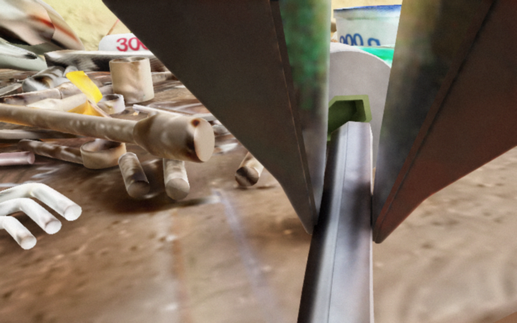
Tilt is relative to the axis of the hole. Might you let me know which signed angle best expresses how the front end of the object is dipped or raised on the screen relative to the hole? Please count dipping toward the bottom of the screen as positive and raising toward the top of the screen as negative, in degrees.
-11°
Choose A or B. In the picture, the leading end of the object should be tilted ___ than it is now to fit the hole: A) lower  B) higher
A
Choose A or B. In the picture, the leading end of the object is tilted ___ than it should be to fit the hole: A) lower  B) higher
B
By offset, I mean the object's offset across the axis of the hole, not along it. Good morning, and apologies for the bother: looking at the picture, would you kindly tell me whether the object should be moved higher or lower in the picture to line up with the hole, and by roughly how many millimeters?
Higher, by 3.6 mm
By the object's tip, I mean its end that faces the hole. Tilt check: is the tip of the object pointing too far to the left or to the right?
right
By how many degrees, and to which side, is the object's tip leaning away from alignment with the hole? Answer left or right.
18 degrees, right
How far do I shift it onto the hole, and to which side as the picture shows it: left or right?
3.5 mm to the left
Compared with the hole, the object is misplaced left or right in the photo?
Right
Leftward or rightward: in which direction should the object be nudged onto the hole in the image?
Leftward
